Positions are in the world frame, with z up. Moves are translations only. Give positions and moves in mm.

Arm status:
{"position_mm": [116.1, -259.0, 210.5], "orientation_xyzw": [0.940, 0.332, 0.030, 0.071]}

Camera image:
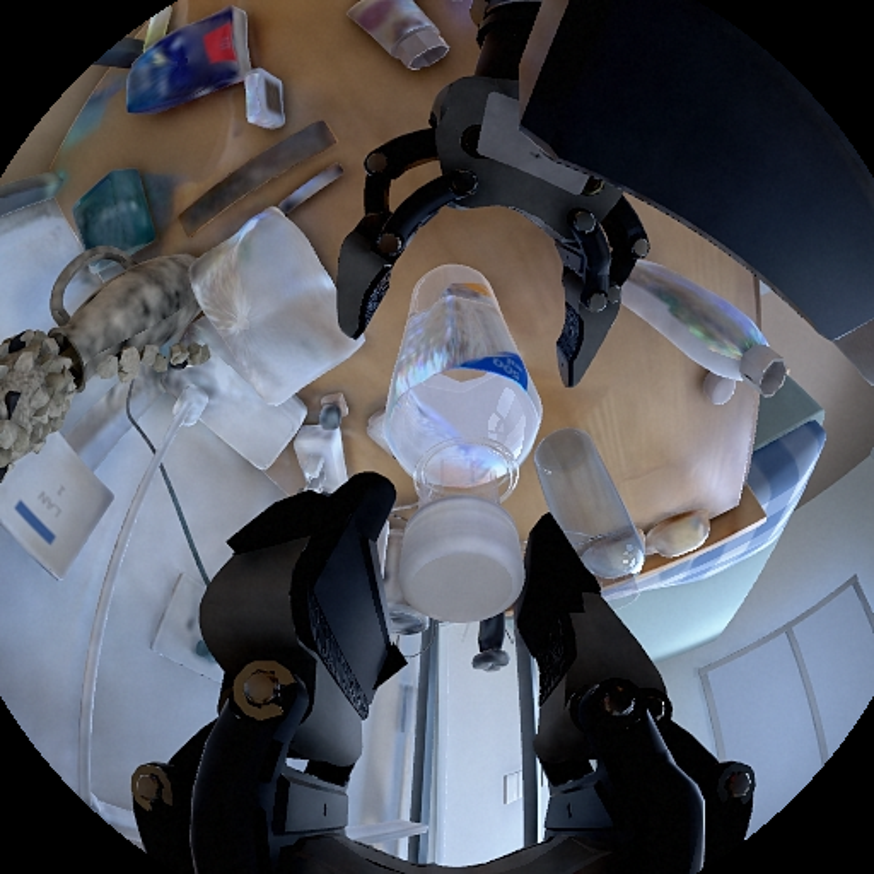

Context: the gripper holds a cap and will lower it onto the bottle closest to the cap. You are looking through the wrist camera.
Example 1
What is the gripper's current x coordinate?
116.1 mm

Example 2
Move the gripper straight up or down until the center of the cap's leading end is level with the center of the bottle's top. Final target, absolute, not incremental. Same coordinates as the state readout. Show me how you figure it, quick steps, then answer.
Now at [116.1, -259.0, 210.5]
Move by [0.0, 0.0, -9.9]
x: 116.1 + 0.0 = 116.1
y: -259.0 + 0.0 = -259.0
z: 210.5 - 9.9 = 200.6
=> [116.1, -259.0, 200.6]

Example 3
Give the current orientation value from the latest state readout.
[0.940, 0.332, 0.030, 0.071]

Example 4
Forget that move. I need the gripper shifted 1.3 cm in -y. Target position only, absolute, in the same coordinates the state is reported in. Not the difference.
[116.1, -272.0, 210.5]
